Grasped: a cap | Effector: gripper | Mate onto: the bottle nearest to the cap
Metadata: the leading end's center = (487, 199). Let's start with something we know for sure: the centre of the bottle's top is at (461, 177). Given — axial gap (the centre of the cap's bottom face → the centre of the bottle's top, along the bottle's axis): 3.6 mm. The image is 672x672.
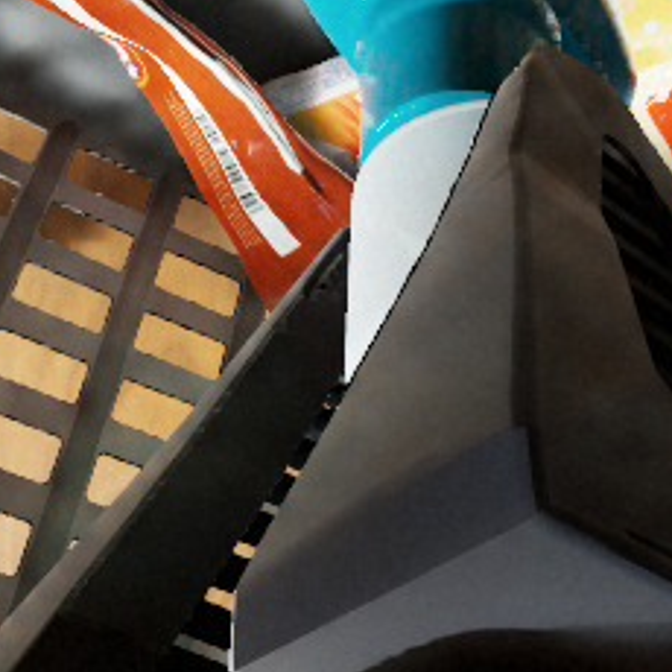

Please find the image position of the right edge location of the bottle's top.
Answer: (566, 174)
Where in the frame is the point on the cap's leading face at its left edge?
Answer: (352, 207)
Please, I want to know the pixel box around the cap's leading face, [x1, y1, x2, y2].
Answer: [352, 96, 624, 286]
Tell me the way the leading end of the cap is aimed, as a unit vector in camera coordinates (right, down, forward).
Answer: [0.01, -0.66, 0.75]
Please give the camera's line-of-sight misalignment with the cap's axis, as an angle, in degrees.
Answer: 46 degrees
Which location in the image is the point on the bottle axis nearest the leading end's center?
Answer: (461, 197)
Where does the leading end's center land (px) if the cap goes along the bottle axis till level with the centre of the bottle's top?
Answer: (486, 179)
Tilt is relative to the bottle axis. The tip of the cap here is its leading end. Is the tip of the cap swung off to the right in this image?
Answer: No.
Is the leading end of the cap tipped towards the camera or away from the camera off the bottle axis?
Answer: Towards
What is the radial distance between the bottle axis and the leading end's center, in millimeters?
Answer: 3.2 mm
